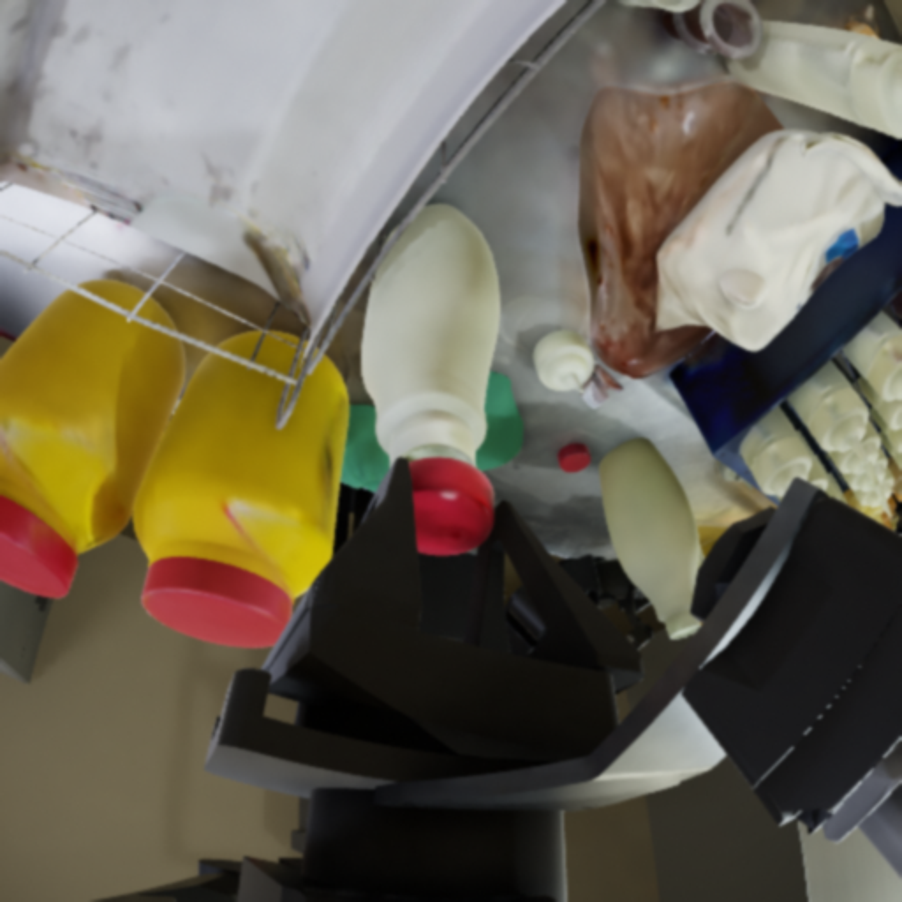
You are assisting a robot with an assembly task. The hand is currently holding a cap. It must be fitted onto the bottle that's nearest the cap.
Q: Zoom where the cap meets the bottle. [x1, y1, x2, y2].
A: [340, 380, 520, 560]
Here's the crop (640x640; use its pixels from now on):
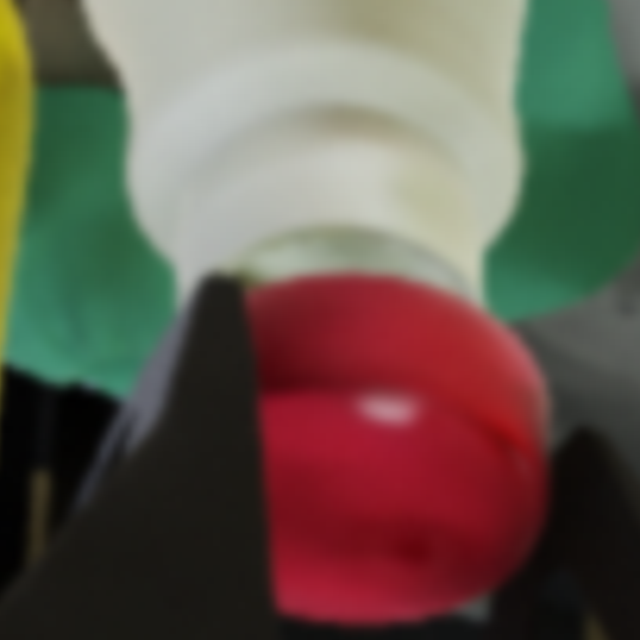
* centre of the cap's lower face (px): (357, 409)
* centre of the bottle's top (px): (332, 332)
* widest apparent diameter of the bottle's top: 306 px
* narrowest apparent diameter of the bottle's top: 194 px
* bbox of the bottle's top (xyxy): [178, 227, 484, 423]
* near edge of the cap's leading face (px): (352, 270)
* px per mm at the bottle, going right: 9.3
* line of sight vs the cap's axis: 47.9 deg
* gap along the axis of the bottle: 13.7 mm
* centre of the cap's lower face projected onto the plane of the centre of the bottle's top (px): (351, 306)

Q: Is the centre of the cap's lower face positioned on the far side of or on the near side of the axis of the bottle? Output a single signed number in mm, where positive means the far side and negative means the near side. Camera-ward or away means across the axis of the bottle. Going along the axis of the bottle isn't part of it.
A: -4.2

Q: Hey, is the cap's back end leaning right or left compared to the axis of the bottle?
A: left

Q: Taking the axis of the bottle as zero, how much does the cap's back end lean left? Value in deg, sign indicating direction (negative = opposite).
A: 5.5

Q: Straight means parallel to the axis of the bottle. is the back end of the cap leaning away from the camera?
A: no

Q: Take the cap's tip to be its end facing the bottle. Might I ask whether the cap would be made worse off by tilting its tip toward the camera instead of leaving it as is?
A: No
